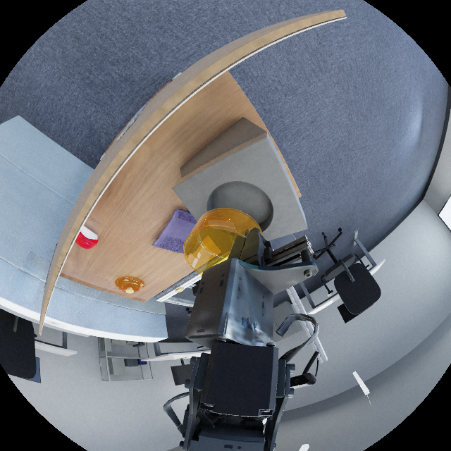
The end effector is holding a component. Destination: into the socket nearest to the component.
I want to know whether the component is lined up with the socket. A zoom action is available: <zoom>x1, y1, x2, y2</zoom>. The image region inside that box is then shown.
<zoom>190, 180, 310, 300</zoom>
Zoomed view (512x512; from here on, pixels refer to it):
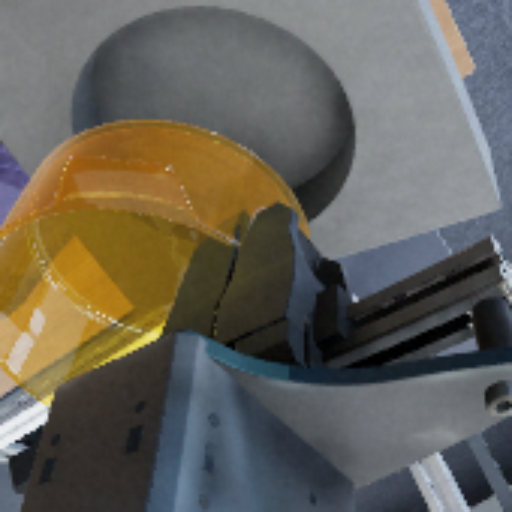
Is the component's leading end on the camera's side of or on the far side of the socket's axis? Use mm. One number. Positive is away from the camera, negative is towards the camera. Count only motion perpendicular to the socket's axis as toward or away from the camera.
18
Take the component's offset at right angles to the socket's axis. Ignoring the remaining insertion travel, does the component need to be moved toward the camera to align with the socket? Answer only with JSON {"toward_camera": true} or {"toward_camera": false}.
{"toward_camera": true}
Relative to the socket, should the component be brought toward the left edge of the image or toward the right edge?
It should be brought toward the right edge.
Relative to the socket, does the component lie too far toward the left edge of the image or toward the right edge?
It lies too far toward the left edge.
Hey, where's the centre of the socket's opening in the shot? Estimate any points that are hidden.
(210, 137)
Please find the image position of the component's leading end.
(165, 240)
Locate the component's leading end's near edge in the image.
(198, 123)
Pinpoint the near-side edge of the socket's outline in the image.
(246, 13)
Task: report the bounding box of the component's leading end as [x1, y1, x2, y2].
[29, 117, 309, 338]
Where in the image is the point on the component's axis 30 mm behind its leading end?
(141, 316)
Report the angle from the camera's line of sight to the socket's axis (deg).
36 deg
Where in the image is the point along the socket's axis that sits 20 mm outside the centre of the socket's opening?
(198, 179)
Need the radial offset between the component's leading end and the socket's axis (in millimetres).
19 mm
